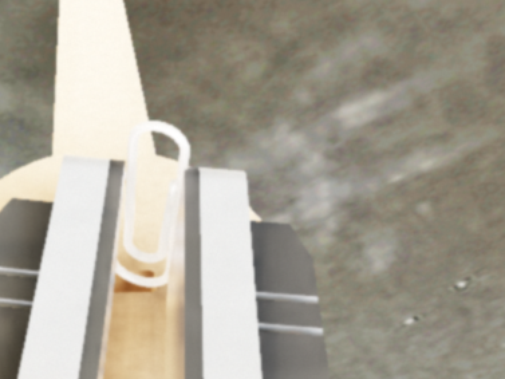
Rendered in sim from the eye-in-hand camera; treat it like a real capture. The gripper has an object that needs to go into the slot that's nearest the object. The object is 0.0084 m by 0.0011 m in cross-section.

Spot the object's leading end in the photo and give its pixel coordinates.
(138, 283)
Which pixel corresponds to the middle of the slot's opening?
(115, 281)
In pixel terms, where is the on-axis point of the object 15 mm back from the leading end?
(147, 207)
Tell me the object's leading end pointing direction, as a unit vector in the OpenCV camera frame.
[-0.06, 0.71, 0.70]
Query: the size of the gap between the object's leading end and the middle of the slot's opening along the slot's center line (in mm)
1 mm
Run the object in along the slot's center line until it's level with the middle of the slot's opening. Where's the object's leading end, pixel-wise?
(137, 286)
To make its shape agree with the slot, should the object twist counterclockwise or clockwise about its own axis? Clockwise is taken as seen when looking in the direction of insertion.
counterclockwise
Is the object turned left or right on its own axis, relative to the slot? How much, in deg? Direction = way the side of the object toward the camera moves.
left, 21.6 degrees
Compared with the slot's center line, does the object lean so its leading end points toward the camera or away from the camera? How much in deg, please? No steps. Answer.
away, 0.5 degrees
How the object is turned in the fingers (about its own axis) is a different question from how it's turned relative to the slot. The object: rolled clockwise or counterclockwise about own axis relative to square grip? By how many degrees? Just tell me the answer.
clockwise, 13.0 degrees
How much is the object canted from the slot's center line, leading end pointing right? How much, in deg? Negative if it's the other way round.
1.2
